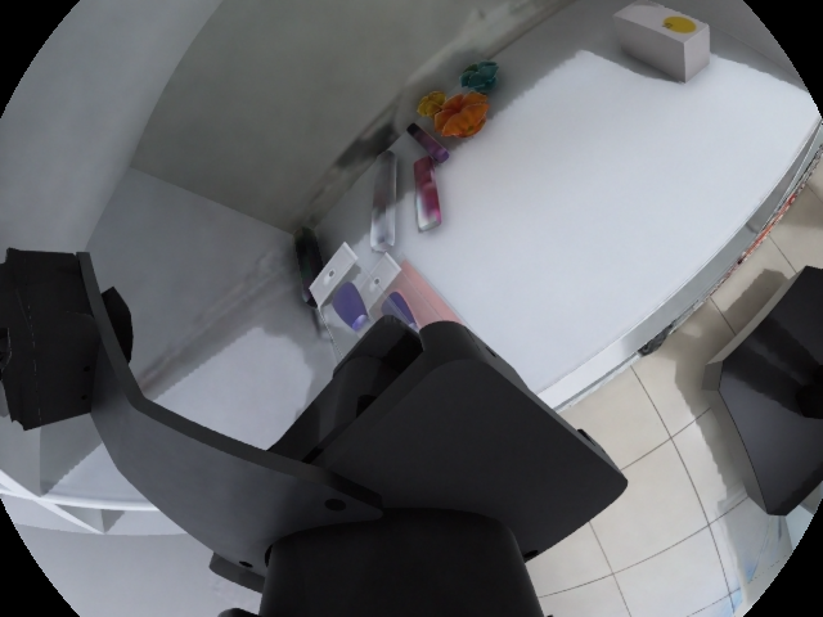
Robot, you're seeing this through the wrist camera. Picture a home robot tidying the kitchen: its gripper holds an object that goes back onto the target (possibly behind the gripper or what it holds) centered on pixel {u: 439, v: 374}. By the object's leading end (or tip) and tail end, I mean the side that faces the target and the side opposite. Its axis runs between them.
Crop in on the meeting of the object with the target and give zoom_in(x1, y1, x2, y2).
zoom_in(170, 127, 660, 617)
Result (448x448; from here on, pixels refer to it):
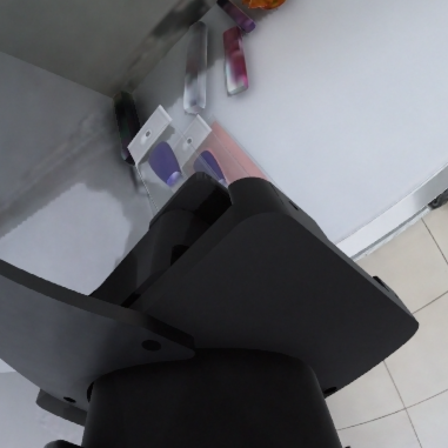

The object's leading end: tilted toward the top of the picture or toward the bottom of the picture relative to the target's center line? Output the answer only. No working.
Down

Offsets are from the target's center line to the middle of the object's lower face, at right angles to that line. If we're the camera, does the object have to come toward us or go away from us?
toward us

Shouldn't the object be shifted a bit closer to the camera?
Yes

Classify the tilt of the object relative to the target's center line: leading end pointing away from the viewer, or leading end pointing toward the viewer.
Away

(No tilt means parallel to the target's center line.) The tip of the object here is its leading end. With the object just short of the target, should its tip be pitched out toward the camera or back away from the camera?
Out toward the camera

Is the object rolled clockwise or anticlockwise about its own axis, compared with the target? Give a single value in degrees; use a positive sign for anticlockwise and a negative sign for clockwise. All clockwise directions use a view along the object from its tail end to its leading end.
3

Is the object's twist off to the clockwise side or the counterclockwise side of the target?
counterclockwise

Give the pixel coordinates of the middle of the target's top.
[246, 225]

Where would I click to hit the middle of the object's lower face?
[200, 210]

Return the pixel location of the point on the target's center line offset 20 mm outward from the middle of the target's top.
[228, 224]

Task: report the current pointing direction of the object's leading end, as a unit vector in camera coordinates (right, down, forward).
[0.56, 0.31, 0.77]

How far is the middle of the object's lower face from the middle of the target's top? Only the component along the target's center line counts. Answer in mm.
36.9 mm

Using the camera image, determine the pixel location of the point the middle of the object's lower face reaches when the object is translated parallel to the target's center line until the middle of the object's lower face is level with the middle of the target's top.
[236, 216]

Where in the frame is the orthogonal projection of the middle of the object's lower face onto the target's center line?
[211, 222]
